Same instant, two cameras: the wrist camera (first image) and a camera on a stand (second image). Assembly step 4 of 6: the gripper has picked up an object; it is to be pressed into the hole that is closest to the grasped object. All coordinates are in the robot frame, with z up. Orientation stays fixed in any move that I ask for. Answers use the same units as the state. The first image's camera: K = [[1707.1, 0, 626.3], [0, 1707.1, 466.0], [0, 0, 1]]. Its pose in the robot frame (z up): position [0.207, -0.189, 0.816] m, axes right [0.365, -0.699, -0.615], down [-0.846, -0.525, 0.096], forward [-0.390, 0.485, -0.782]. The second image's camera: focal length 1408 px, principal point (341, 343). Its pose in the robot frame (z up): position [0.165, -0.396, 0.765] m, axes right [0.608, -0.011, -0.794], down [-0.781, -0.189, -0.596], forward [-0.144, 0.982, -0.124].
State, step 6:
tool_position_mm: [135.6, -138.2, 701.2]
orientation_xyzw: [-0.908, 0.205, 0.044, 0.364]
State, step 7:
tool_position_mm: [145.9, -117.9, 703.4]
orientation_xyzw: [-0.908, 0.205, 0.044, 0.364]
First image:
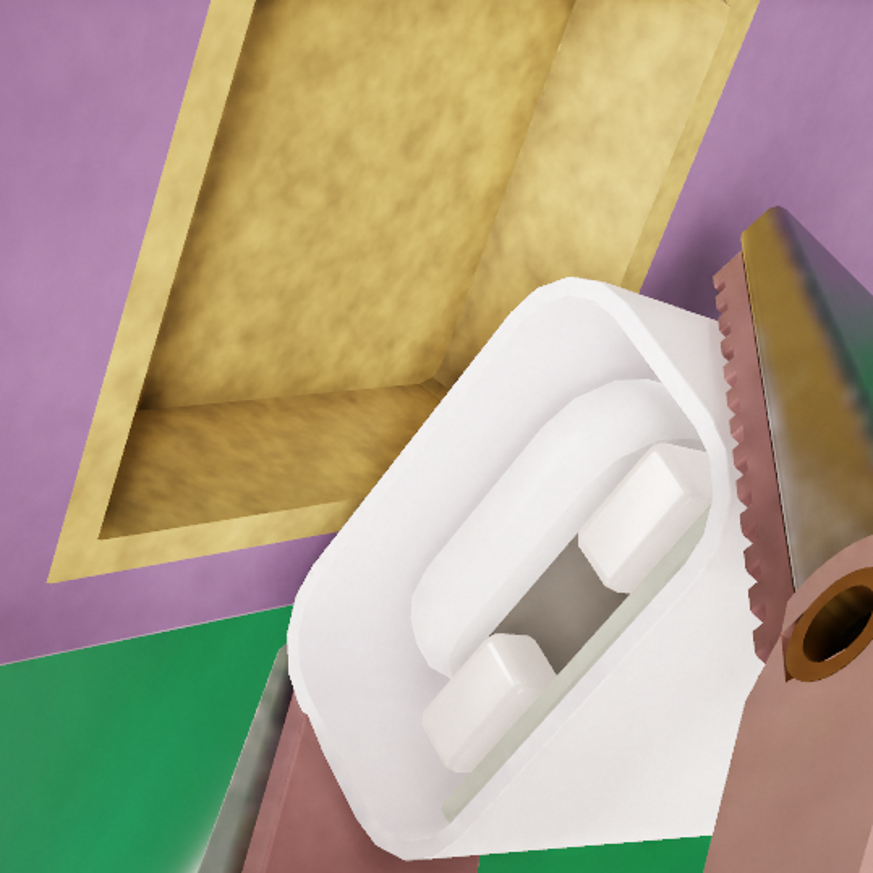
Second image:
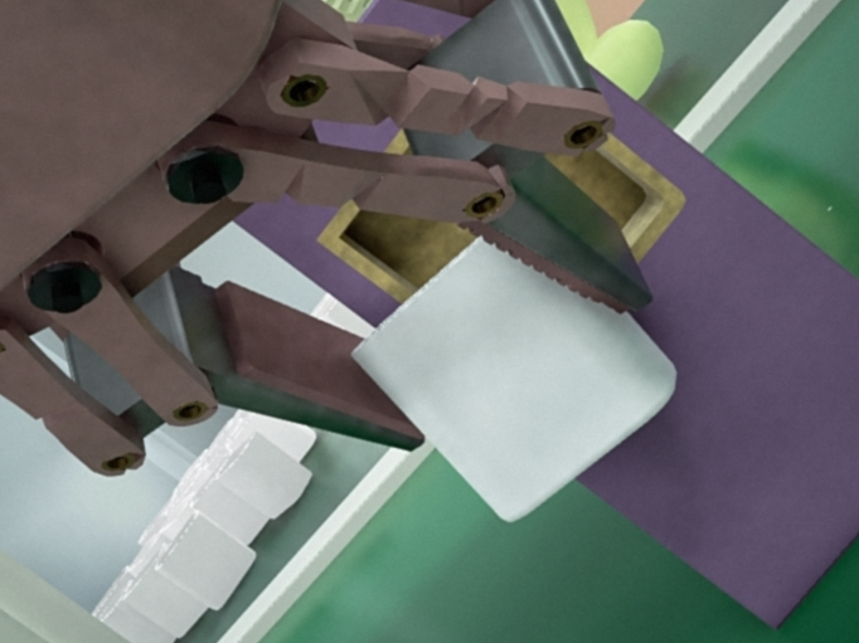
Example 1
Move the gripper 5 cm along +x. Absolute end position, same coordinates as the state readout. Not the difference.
[195.9, -117.9, 703.4]
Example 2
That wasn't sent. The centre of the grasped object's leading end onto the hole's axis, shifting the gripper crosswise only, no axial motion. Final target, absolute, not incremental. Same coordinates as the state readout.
[163.4, -117.9, 721.2]
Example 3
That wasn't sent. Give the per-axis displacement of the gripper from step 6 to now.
[10.3, 20.3, 2.2]
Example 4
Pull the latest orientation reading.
[-0.908, 0.205, 0.044, 0.364]
